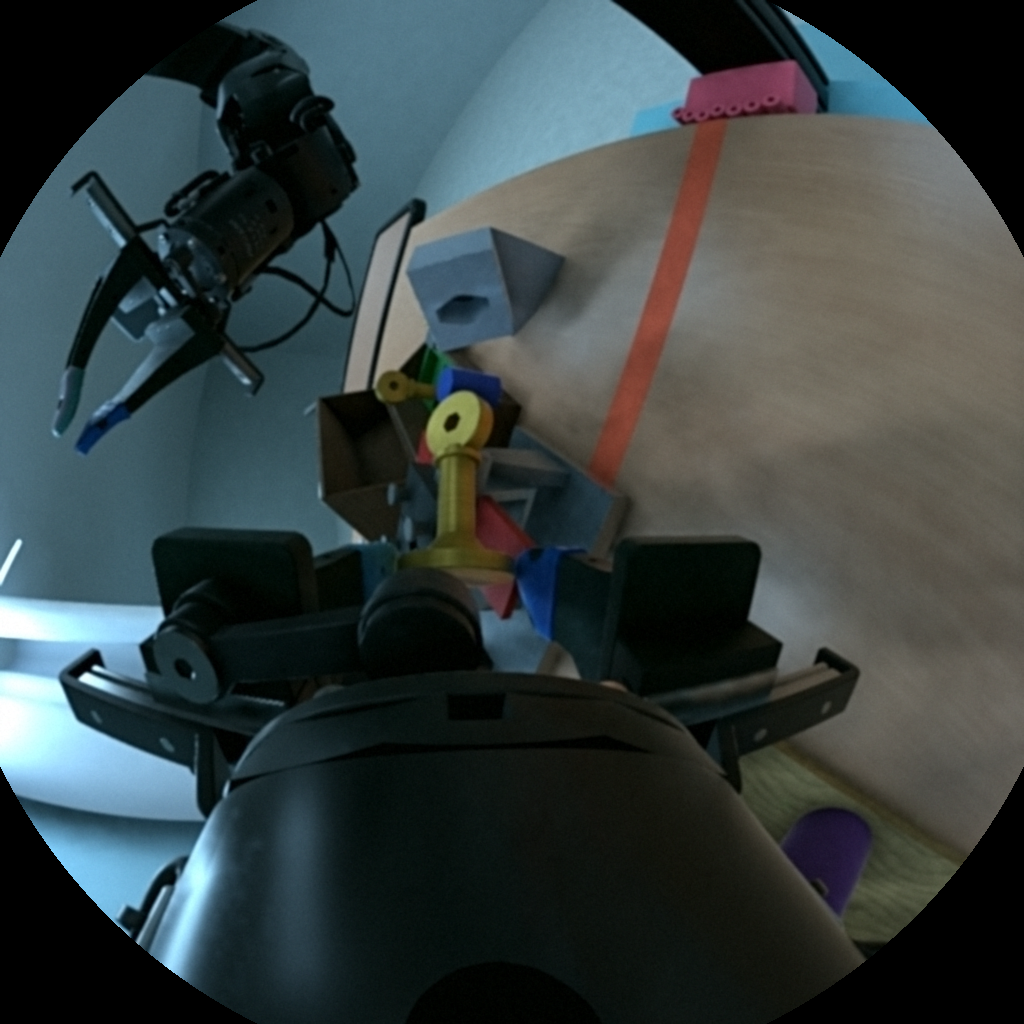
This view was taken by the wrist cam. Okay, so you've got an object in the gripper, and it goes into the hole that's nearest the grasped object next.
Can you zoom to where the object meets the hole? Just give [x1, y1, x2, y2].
[190, 180, 660, 650]
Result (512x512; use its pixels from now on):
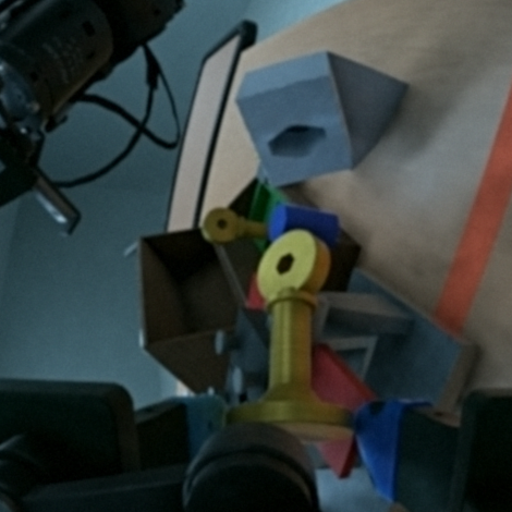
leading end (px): (293, 237)
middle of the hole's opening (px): (297, 141)
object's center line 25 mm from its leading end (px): (291, 295)
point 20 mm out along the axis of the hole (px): (296, 161)
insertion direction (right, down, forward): [-0.08, -0.84, 0.54]
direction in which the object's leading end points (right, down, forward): [-0.04, -0.94, 0.33]
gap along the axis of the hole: 76.1 mm
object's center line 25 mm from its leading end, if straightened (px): (292, 285)
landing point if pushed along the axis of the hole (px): (296, 141)
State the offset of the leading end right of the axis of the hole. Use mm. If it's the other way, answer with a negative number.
-0.5
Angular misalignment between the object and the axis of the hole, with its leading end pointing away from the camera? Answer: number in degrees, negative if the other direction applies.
-13
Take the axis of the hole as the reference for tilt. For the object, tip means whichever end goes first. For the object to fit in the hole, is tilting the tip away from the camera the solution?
Yes
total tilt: 13 deg
